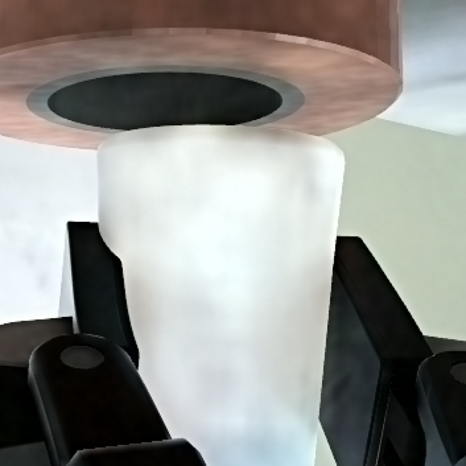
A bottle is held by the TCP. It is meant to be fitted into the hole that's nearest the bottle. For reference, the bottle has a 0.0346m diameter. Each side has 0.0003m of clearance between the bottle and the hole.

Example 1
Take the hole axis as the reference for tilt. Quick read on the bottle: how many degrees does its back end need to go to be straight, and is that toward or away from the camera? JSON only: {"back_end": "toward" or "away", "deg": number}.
{"back_end": "toward", "deg": 4}
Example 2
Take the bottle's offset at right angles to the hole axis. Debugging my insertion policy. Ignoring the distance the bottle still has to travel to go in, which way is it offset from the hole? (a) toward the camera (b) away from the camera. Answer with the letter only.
a
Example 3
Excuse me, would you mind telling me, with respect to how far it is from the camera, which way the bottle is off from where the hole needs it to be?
Too near the camera
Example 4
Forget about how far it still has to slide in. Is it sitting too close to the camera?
Yes
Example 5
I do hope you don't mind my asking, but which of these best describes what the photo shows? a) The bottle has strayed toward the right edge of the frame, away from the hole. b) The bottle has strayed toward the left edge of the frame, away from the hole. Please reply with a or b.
a
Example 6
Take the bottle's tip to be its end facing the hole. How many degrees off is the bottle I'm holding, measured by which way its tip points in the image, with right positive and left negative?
2°
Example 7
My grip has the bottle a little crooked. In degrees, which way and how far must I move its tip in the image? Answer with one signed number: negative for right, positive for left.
2°
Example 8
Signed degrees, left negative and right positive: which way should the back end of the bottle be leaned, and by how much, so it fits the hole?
+2°
